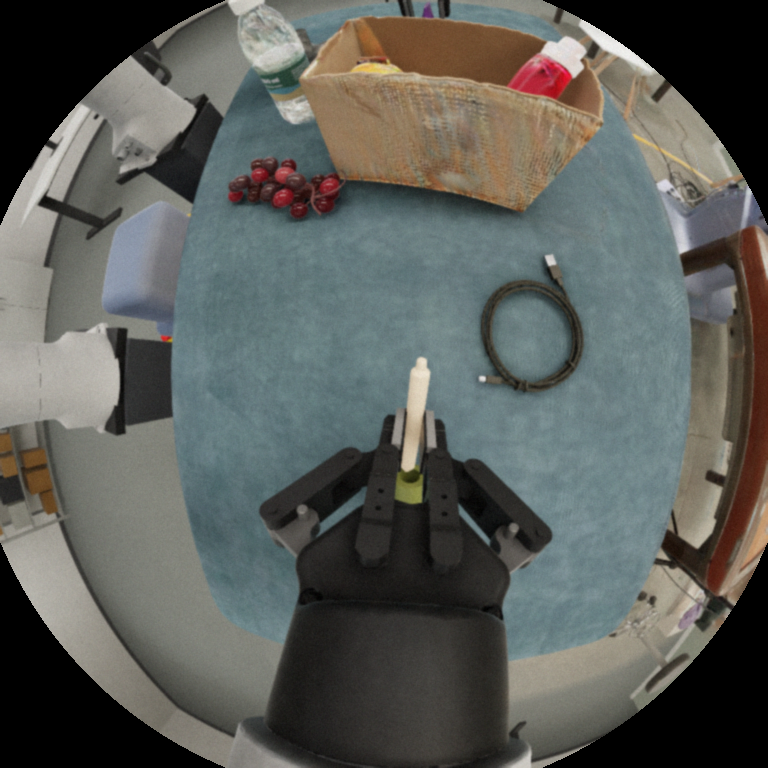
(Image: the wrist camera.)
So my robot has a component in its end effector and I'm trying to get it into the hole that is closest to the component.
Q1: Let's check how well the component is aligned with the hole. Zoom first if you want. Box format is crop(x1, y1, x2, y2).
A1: crop(360, 430, 460, 530)
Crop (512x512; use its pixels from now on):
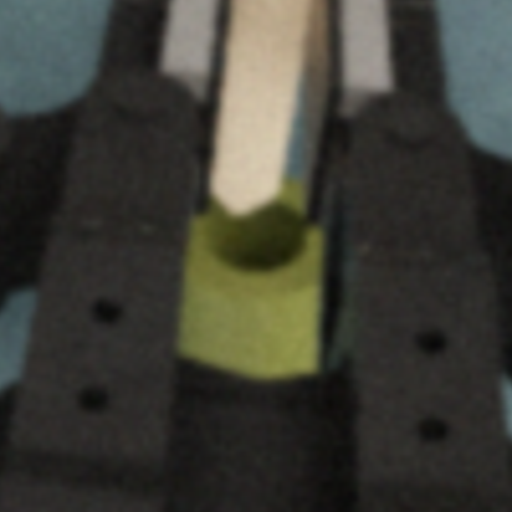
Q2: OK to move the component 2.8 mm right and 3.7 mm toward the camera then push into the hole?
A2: No. Tilt the component's tail end 4° left and 7° away from the camera, pivoting on its leading end. Then make that move, and guide it straight in.
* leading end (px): (238,206)
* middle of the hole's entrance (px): (256,233)
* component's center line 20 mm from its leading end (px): (251,122)
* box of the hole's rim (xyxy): [204, 196, 308, 272]
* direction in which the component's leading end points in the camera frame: [-0.03, 0.80, 0.60]
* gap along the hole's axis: 2.1 mm
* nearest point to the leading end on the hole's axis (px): (257,224)
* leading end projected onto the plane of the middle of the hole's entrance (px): (238,215)
